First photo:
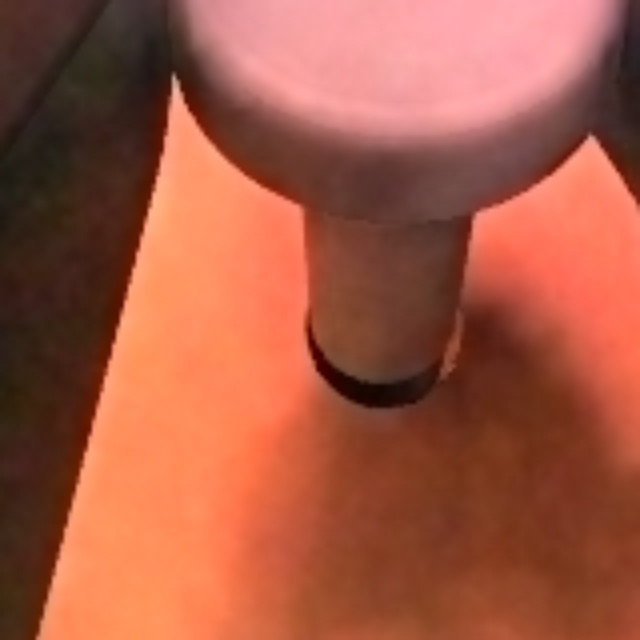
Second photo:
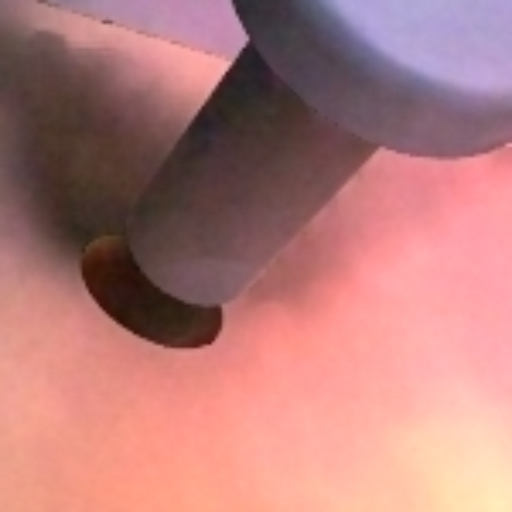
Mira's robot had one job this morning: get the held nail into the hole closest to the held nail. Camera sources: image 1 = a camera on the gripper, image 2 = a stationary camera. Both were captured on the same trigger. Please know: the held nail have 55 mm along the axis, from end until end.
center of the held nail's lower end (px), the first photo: (383, 312)
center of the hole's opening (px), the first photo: (384, 323)
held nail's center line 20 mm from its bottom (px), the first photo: (388, 203)
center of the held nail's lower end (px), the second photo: (191, 245)
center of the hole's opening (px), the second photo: (152, 290)
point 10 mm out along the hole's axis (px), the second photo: (197, 221)
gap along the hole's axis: 7.2 mm
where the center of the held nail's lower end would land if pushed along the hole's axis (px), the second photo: (159, 294)
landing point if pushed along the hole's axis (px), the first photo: (376, 324)
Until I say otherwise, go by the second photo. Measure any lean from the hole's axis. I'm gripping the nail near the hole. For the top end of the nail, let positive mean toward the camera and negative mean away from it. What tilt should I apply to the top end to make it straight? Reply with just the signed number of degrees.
-17.4
